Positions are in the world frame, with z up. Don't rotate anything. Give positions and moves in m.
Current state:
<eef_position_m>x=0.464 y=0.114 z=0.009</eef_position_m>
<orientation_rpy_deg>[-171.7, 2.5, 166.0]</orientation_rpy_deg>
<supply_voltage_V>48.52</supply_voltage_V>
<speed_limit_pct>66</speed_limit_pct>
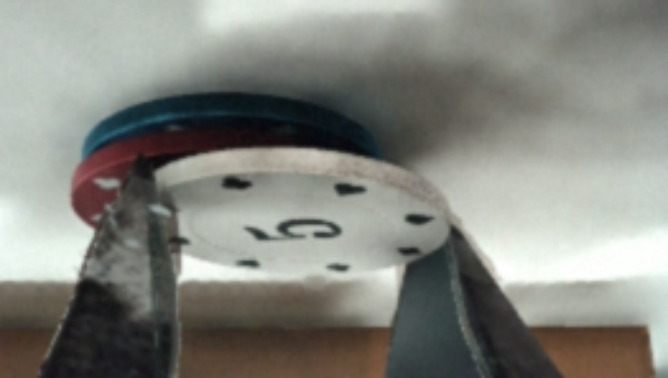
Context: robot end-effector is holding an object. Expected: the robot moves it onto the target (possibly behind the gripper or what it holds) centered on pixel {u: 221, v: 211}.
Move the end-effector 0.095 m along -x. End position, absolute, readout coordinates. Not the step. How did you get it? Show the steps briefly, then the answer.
Now at x=0.464 y=0.114 z=0.009
Move by x=-0.095 y=0.000 z=0.000
x: 0.464 - 0.095 = 0.369
y: 0.114 + 0.000 = 0.114
z: 0.009 + 0.000 = 0.009
=> x=0.369 y=0.114 z=0.009
